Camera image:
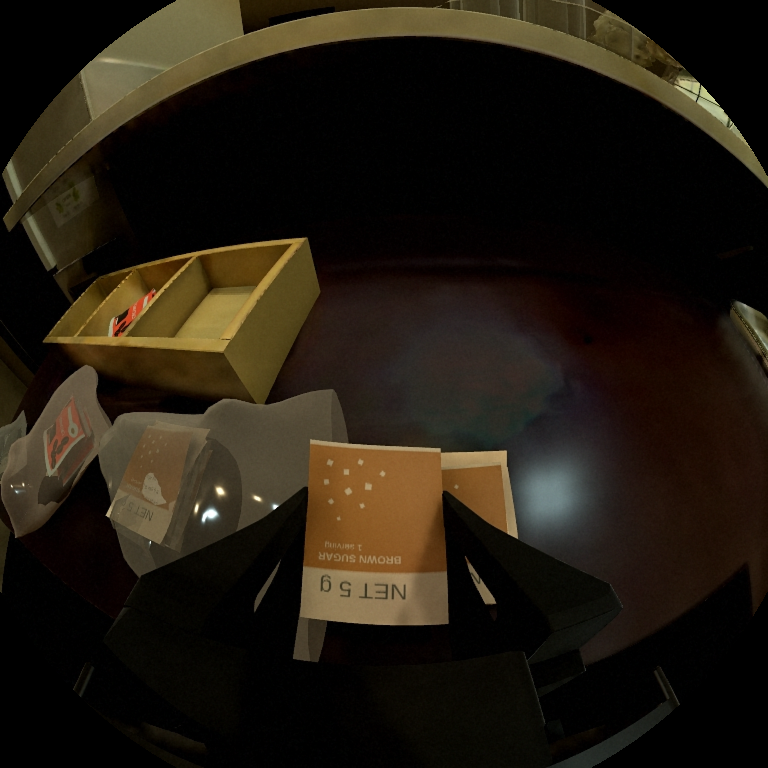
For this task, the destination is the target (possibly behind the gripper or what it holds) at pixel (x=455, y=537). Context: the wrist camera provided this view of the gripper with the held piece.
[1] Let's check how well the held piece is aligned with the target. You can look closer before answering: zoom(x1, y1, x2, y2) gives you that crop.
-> zoom(210, 330, 580, 700)
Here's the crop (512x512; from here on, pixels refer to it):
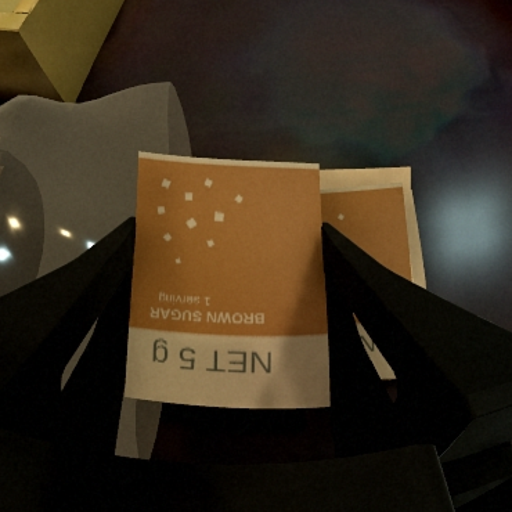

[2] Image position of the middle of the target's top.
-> (340, 287)

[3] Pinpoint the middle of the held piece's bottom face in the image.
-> (240, 282)

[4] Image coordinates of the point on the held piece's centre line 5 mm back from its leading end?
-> (241, 280)

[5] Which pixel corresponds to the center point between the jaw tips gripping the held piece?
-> (228, 238)

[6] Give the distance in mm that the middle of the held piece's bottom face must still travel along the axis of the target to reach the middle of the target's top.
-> Hard to tell when looking along the axis: about 15 to 30 mm. A side view would help.

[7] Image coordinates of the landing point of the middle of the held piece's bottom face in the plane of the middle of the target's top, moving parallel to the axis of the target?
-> (245, 293)

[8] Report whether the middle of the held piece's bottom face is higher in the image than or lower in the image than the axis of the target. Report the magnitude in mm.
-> 0 mm

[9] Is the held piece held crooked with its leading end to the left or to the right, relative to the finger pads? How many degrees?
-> right, 2°

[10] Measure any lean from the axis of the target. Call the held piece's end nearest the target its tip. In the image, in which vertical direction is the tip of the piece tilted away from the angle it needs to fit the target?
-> Up

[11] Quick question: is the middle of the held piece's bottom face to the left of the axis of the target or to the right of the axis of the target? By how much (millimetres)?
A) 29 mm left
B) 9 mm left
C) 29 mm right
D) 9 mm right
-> A

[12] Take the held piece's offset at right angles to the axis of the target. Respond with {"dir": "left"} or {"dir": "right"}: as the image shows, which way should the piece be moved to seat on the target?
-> {"dir": "right"}
